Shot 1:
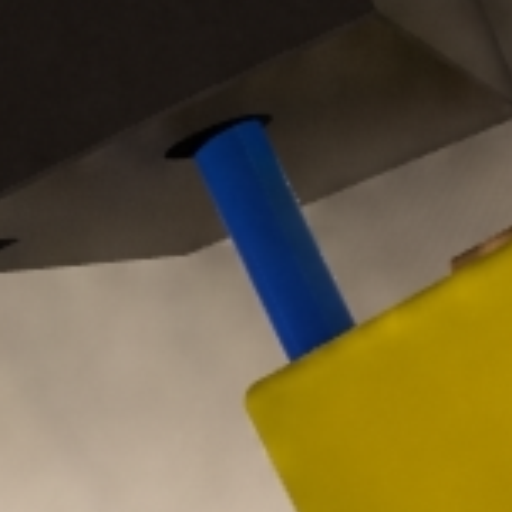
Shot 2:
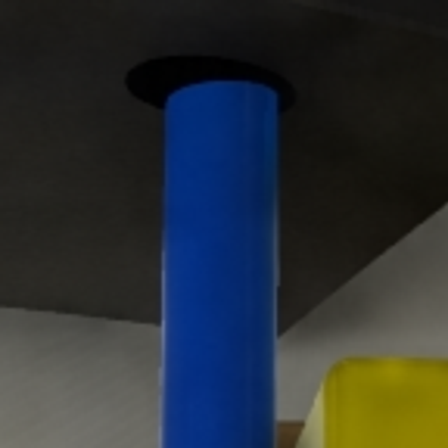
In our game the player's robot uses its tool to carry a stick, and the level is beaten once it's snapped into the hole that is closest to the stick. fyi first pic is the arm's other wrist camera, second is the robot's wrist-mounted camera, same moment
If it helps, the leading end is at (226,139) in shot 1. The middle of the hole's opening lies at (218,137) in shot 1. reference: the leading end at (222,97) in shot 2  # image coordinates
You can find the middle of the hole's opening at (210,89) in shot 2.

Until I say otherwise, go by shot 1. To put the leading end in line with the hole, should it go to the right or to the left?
Left
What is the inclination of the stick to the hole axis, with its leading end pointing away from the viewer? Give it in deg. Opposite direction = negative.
2.4
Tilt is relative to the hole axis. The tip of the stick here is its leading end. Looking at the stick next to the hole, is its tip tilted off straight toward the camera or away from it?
Its tip is tilted off away from the camera.
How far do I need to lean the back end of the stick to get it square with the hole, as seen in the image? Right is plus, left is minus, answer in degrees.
-5.9°
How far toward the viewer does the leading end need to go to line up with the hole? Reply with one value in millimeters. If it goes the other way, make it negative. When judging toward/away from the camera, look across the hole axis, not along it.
-0.5
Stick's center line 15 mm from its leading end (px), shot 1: (287,264)
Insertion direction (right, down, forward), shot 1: [-0.35, -0.93, 0.11]
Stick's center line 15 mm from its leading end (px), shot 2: (223,284)
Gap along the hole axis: 0.6 mm
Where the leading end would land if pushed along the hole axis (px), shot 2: (223,90)
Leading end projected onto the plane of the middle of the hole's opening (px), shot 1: (224,133)
